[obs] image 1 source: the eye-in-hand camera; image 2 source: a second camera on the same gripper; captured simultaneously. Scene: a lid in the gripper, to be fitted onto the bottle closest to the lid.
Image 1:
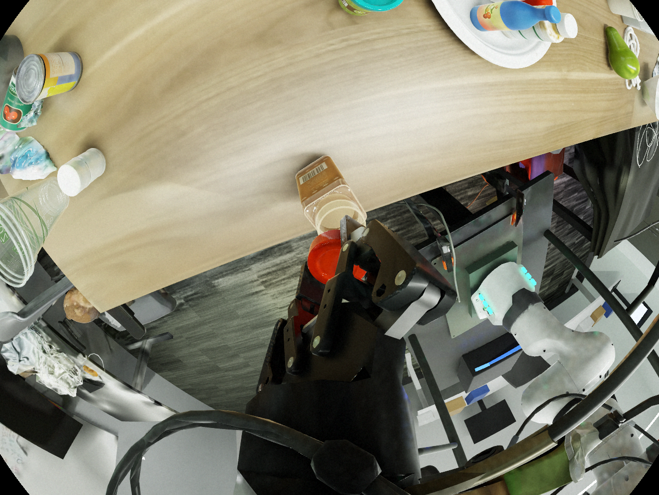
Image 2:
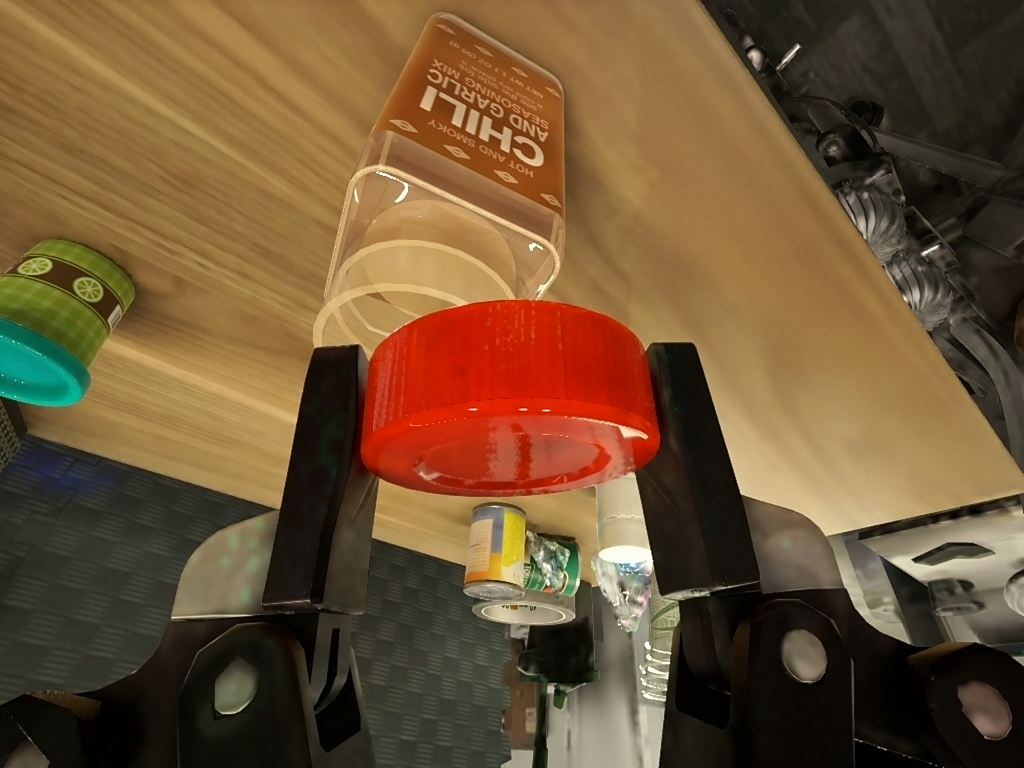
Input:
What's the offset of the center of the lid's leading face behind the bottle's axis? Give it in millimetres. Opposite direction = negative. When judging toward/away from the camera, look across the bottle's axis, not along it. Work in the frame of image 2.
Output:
-9.2
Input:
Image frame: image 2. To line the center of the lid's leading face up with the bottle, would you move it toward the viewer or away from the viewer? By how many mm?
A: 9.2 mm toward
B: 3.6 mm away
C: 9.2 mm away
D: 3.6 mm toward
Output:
C
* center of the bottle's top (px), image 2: [417, 362]
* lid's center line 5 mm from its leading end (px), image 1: [338, 257]
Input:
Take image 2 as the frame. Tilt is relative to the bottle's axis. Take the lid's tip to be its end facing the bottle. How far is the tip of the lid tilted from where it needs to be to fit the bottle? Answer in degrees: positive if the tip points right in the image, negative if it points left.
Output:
-8.1°
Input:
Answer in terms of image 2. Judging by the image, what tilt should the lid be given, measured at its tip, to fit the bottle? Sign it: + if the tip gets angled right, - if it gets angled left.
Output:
8.1°
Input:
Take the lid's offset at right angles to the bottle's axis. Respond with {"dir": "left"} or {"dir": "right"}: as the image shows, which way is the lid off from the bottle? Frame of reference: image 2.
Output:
{"dir": "right"}
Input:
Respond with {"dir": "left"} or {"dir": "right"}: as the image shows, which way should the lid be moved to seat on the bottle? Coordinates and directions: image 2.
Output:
{"dir": "left"}
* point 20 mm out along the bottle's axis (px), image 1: [348, 243]
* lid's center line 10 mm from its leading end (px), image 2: [511, 437]
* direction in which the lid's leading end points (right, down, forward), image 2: [-0.05, -0.90, 0.43]
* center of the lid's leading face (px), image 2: [508, 378]
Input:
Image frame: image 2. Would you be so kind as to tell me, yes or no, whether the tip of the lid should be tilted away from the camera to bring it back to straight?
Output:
Yes
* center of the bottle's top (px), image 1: [342, 228]
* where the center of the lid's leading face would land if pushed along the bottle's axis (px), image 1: [336, 247]
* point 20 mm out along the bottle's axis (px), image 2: [394, 459]
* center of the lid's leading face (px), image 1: [338, 253]
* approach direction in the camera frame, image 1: [-0.18, -0.58, 0.79]
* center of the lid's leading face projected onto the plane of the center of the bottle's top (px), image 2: [511, 343]
